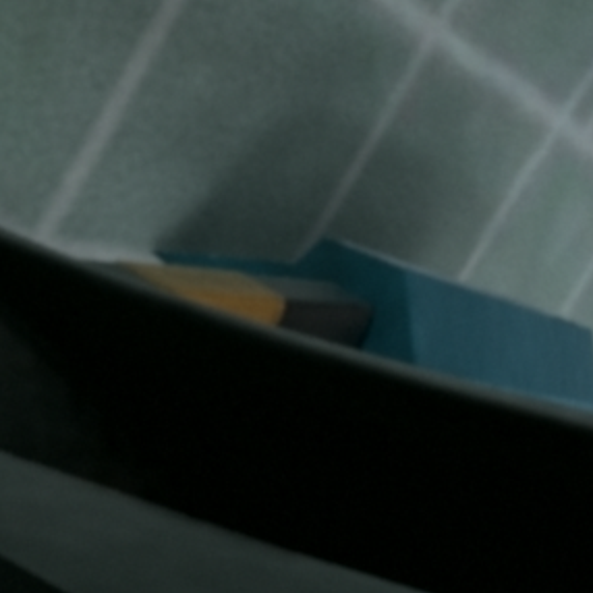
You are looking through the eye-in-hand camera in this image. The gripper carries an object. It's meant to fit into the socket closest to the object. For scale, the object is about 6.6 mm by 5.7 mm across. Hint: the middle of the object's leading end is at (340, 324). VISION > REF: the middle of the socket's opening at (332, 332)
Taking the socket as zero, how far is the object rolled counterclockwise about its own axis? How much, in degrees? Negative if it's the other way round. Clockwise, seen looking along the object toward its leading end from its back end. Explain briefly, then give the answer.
Across its leading end, its midline runs from (326, 354) to (354, 293)
Matched to the socket, that would run from (329, 356) to (351, 292)
So it's rolled about 6° clockwise
So: -6
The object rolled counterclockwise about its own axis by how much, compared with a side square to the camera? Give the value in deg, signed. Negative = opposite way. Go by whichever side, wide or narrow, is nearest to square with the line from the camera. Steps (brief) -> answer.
Across its leading end, its midline runs from (326, 354) to (354, 293)
Square to the camera, that would run from (339, 358) to (342, 290)
So it's rolled about 25° clockwise
So: -25
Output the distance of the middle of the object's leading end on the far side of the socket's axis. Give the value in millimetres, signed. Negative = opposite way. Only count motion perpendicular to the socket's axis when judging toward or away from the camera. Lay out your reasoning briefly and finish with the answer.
Leading end at (340, 324), socket at (332, 332)
Gap along the axis ≈ 3.4 mm
Pushed straight in, it lands at (356, 327)
Its miss has a component of 22.8 px closer to the camera
Scale that way ≈ 9.08 px/mm
Offset = 22.8 / 9.08 = 2.5 mm
So: -2.5
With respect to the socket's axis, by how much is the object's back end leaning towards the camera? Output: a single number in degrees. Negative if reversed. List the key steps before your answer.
If it were straight, the object would be seen about 28° from end-on
It's seen about 26° from end-on
Its back end leans 28 - 26 = 2° closer to the camera, so its leading end points farther from the camera
So: +2
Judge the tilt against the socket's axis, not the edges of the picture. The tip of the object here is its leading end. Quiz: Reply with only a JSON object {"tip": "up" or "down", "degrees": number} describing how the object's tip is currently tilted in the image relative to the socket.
{"tip": "up", "degrees": 5}
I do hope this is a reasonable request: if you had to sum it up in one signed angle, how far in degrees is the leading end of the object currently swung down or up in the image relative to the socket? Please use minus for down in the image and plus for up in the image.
+5°
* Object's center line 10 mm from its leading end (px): (291, 321)
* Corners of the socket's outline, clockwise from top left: (317, 280), (378, 306), (348, 386), (287, 358)
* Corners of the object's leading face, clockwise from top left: (331, 280), (378, 307), (349, 368), (304, 340)
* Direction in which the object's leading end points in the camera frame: [0.48, 0.16, 0.86]
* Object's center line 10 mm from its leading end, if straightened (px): (288, 312)
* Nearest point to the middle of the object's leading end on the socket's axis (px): (316, 329)
